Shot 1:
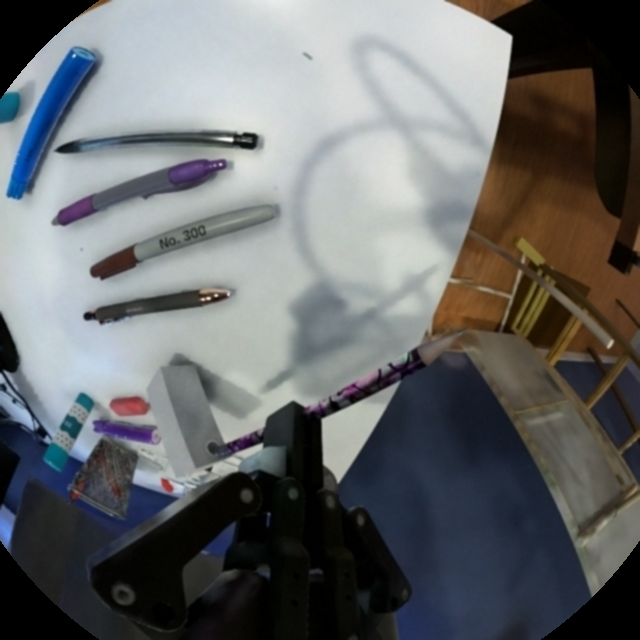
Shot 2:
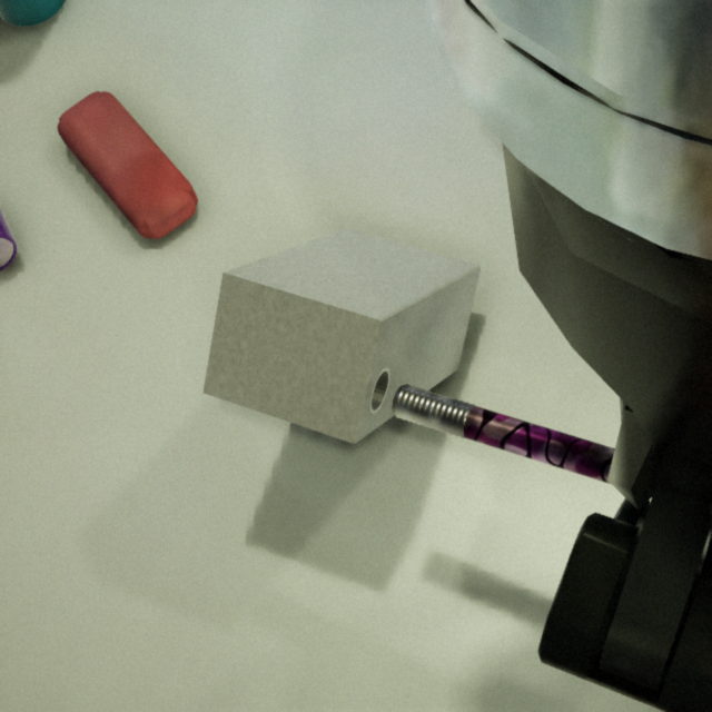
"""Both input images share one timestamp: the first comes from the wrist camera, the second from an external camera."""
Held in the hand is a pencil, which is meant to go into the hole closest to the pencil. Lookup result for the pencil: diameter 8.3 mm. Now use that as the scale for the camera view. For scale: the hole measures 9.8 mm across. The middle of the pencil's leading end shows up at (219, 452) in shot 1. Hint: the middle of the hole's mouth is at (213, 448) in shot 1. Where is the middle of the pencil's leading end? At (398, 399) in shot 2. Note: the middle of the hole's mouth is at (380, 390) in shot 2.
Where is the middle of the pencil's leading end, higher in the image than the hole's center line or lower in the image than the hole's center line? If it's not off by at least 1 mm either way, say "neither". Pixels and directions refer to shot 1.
Lower

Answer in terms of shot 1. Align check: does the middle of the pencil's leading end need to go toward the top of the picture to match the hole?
Yes

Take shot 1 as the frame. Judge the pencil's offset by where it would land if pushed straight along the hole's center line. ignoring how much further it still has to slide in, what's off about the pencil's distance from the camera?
it's too close

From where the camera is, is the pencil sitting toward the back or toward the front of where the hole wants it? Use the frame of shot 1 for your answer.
front

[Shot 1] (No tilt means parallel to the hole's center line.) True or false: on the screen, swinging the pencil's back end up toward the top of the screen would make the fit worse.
False

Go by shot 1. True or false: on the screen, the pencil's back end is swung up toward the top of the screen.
False

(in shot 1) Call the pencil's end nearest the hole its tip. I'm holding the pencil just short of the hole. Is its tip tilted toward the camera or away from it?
Away from the camera.

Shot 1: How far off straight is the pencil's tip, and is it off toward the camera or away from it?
3°, away from the camera
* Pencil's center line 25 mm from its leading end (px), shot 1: (237, 445)
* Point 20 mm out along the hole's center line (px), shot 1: (226, 440)
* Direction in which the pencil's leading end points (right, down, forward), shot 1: [-0.71, 0.53, 0.47]
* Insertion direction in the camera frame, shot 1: [-0.70, 0.59, 0.41]
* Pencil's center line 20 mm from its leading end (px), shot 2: (476, 423)
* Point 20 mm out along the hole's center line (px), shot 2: (457, 415)
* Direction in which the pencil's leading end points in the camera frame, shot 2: [-0.88, -0.27, 0.39]
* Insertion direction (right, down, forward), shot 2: [-0.91, -0.28, 0.31]
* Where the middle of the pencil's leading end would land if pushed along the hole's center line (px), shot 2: (373, 391)
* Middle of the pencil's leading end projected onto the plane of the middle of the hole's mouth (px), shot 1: (215, 454)

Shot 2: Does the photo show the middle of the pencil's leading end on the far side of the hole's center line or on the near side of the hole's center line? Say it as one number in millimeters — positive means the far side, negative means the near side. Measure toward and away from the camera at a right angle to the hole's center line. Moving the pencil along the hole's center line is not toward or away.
-5.0

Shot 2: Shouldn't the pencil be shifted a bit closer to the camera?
No
